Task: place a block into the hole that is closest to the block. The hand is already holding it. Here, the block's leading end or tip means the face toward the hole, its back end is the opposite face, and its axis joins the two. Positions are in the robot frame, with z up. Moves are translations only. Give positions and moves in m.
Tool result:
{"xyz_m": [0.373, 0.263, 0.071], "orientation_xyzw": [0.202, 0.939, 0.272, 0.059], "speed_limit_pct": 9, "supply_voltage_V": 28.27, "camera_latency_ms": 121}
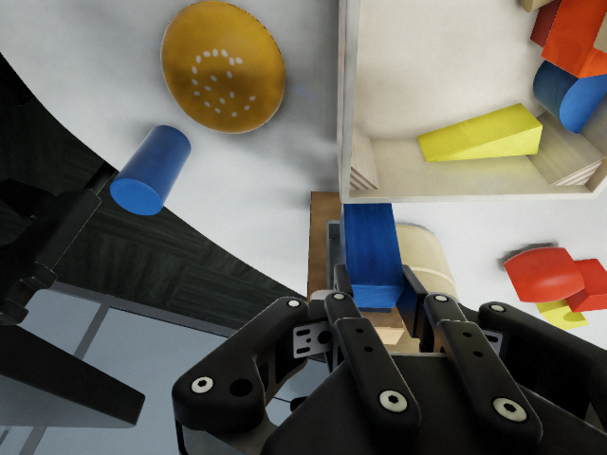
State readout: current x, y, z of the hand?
[0.373, 0.263, 0.071]

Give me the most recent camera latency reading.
121 ms
